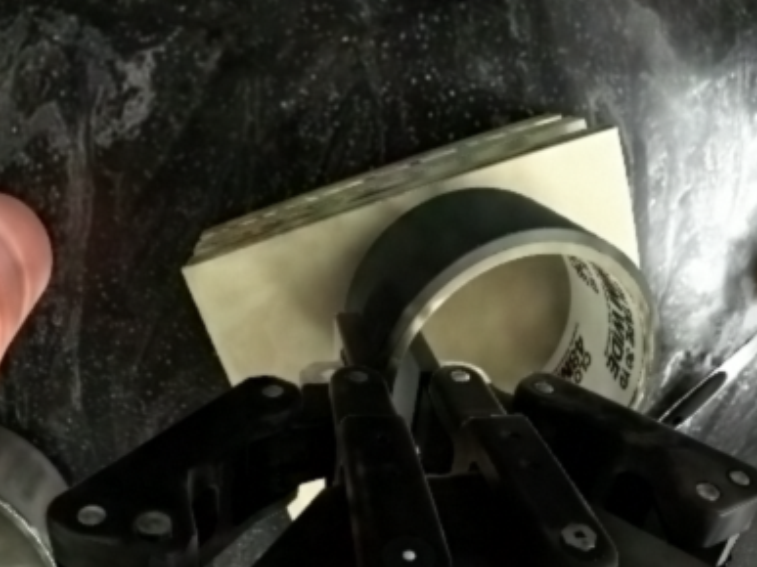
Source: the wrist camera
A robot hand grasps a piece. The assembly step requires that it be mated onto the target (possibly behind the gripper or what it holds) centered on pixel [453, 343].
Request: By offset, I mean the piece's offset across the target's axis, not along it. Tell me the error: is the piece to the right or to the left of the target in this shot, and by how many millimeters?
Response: To the right, 4.2 millimeters

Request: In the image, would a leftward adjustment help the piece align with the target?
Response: Yes

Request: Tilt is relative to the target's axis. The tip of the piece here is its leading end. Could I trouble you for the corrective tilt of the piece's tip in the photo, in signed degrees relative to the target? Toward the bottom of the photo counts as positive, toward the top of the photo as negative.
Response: +1.5°

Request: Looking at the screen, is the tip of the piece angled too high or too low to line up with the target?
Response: Too high

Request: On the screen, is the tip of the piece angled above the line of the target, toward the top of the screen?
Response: Yes

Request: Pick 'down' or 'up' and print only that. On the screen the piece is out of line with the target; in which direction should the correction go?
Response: down
